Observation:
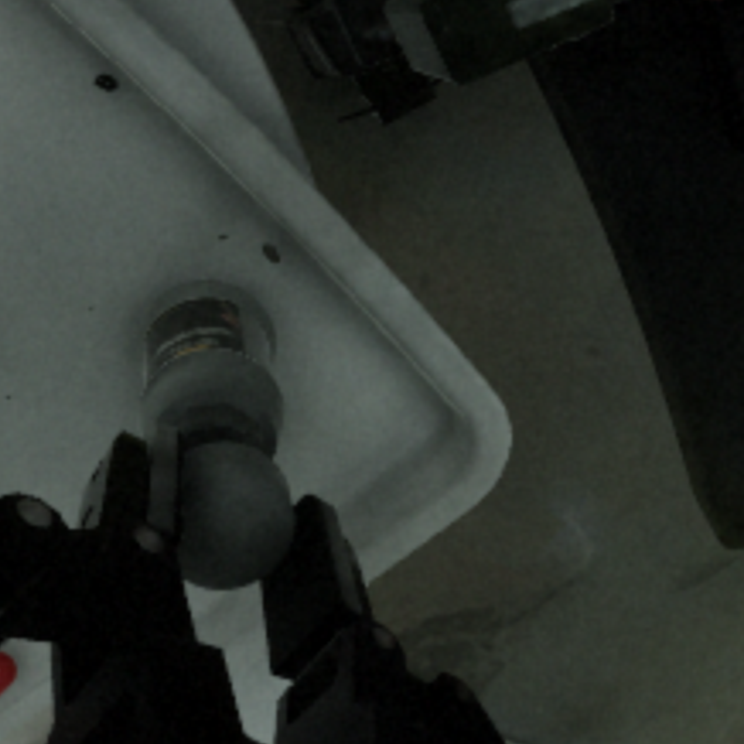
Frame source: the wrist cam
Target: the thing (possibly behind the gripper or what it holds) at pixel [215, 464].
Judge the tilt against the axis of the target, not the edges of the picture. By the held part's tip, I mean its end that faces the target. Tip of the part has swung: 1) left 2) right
1

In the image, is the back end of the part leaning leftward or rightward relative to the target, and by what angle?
Rightward, 6°

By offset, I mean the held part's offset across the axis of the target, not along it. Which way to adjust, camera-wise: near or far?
Far.

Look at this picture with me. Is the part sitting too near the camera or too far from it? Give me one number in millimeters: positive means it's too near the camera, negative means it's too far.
+1.8 mm

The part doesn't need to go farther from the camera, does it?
Yes, it does.

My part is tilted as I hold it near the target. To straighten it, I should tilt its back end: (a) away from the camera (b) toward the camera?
a
